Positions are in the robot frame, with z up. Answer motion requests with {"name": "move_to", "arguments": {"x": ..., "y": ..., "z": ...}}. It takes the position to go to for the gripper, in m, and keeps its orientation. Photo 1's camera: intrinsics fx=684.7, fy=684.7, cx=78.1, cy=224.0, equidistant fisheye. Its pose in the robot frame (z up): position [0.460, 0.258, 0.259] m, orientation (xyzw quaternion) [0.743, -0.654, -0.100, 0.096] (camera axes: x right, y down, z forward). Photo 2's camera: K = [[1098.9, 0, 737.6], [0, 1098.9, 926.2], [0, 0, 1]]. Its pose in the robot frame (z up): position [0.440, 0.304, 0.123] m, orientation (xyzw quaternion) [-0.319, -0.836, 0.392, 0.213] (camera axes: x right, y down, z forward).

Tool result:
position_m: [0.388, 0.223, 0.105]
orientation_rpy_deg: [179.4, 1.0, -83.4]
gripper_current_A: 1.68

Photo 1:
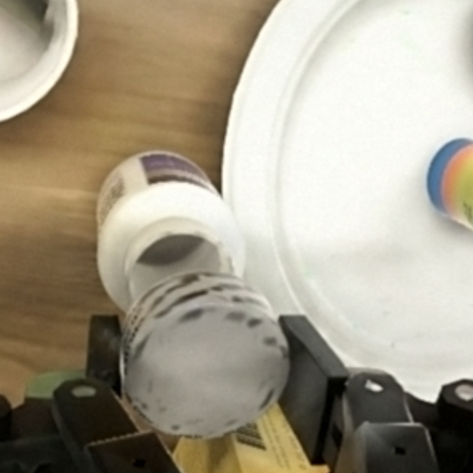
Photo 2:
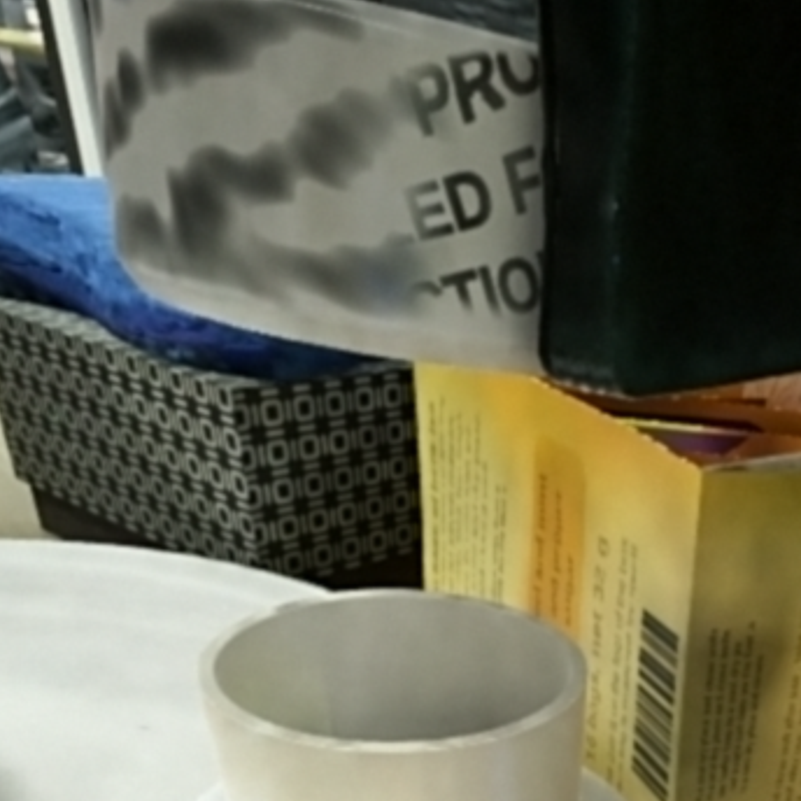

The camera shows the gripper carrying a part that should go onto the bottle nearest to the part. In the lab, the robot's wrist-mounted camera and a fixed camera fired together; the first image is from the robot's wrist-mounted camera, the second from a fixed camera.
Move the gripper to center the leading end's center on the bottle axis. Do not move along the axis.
{"name": "move_to", "arguments": {"x": 0.393, "y": 0.225, "z": 0.105}}
